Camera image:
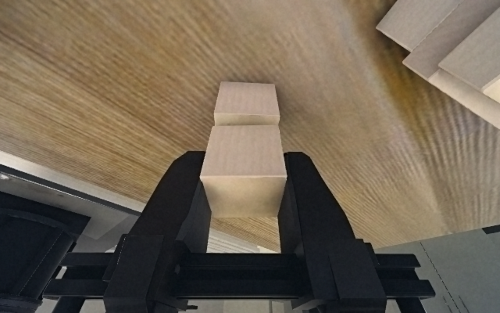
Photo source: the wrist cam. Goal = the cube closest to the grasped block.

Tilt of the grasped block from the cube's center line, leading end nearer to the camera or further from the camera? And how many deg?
1.1° further

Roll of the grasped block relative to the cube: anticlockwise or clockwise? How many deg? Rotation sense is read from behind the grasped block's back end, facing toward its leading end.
3.6° anticlockwise

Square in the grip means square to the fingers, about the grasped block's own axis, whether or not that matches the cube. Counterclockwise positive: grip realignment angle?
-2.3°

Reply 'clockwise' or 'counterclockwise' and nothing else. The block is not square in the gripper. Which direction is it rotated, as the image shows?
counterclockwise

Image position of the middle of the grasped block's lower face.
[246, 148]

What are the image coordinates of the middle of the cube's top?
[246, 139]

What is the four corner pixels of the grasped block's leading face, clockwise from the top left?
[212, 124], [278, 123], [273, 166], [220, 167]

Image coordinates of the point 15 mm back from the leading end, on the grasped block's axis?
[245, 172]

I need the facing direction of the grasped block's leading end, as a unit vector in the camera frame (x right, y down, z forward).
[0.00, -0.73, 0.69]

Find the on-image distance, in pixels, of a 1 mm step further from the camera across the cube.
1.5

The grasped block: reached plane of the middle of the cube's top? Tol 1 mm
no

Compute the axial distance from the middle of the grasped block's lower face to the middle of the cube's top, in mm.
4.3

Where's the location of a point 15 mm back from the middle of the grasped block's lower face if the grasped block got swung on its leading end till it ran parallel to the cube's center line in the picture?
[245, 172]

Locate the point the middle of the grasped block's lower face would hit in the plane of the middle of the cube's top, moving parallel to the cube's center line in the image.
[246, 142]

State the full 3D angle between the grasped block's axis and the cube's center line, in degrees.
1.2
